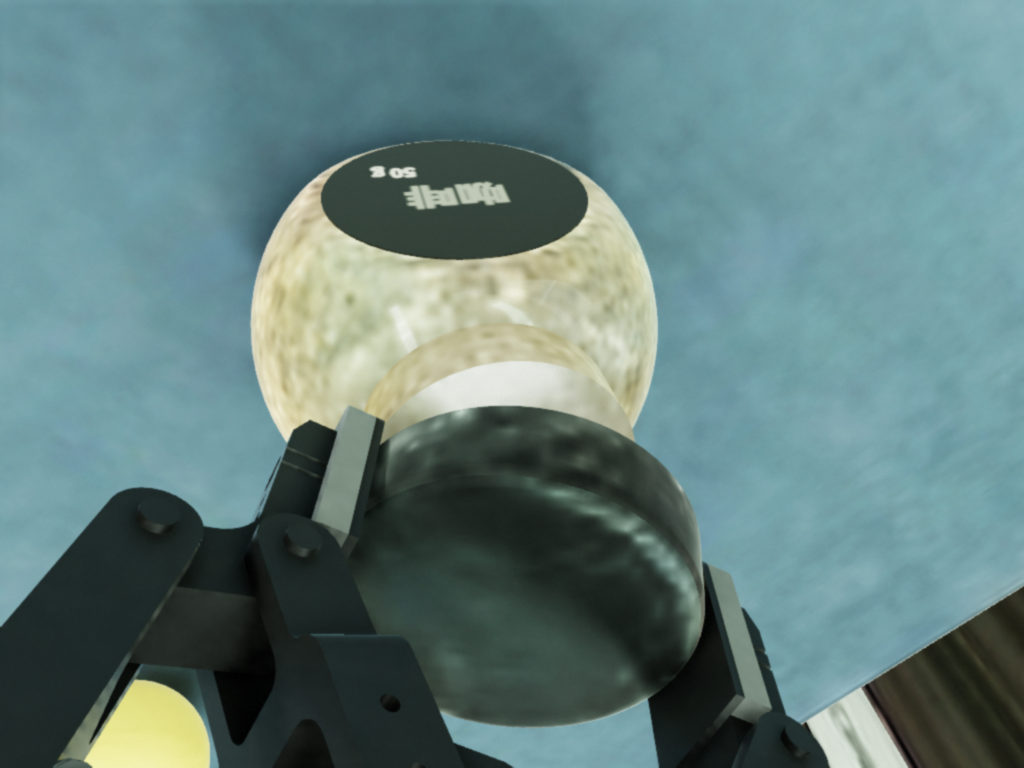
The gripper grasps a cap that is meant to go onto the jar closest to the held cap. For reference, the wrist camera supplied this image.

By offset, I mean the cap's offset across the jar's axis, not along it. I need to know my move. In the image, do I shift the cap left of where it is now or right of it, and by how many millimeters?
Right of it, 0.7 mm
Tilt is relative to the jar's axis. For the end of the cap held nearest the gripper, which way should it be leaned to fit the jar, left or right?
right
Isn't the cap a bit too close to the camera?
No
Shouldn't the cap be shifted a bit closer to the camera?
Yes
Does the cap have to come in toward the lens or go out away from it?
in
